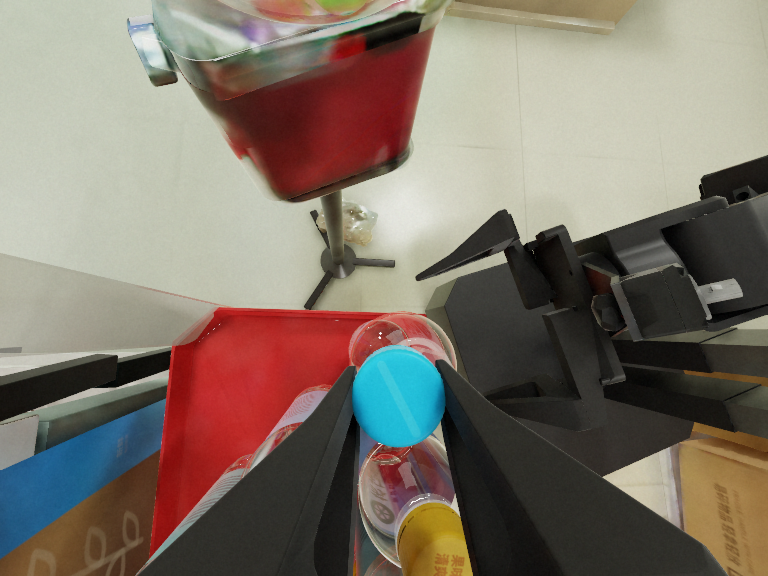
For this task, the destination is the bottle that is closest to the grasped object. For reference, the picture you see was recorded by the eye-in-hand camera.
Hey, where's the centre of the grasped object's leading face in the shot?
[396, 386]
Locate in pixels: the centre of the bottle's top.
[428, 379]
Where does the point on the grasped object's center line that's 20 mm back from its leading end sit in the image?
[398, 398]
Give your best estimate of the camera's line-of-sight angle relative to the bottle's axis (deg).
17°
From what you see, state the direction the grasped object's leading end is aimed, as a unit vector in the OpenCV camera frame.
[0.02, 0.14, 0.99]
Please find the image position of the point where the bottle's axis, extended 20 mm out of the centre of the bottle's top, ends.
[444, 389]
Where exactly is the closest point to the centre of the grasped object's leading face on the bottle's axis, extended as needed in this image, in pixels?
[432, 382]
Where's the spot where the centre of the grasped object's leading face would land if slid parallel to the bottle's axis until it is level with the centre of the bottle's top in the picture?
[394, 383]
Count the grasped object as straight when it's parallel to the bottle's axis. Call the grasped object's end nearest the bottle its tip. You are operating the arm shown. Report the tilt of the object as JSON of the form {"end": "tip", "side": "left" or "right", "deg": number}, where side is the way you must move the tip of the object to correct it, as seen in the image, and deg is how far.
{"end": "tip", "side": "left", "deg": 8}
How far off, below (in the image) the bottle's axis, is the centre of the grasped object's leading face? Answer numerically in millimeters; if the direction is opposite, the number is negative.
1.1
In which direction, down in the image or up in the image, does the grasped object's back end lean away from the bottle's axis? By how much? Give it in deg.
0°
